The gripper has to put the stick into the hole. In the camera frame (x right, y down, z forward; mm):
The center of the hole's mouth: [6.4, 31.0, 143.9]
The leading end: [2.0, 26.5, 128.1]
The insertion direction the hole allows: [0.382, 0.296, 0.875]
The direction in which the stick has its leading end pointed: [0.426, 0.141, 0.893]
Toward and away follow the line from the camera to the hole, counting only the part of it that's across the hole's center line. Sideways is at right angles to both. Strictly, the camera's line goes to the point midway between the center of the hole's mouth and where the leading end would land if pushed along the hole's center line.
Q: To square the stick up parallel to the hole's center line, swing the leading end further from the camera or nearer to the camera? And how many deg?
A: Further, 0.1°

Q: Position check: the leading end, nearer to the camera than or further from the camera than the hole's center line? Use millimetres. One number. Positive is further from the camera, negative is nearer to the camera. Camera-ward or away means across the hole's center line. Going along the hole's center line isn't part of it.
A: -2.4

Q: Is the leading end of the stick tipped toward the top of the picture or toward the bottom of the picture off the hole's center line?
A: Up
